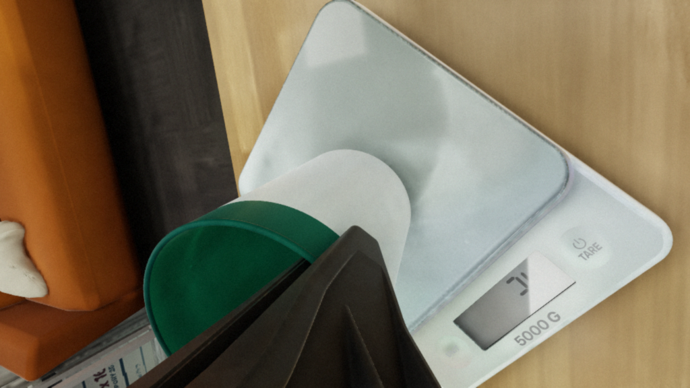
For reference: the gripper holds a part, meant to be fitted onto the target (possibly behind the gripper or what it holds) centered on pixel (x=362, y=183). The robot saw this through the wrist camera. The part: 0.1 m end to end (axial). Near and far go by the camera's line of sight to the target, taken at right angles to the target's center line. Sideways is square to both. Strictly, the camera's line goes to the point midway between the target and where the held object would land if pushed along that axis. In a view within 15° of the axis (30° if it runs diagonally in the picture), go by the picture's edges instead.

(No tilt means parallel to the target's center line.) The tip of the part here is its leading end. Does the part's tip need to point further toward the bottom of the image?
Yes

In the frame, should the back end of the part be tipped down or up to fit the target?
up

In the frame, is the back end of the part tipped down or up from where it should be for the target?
down

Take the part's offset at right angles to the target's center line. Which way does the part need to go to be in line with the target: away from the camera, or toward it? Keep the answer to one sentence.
It needs to go toward the camera.

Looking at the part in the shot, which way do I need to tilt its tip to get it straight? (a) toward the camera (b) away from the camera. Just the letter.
a

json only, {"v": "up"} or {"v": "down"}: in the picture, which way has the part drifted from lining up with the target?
{"v": "down"}

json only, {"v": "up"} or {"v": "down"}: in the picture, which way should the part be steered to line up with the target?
{"v": "up"}

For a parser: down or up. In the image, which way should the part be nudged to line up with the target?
up
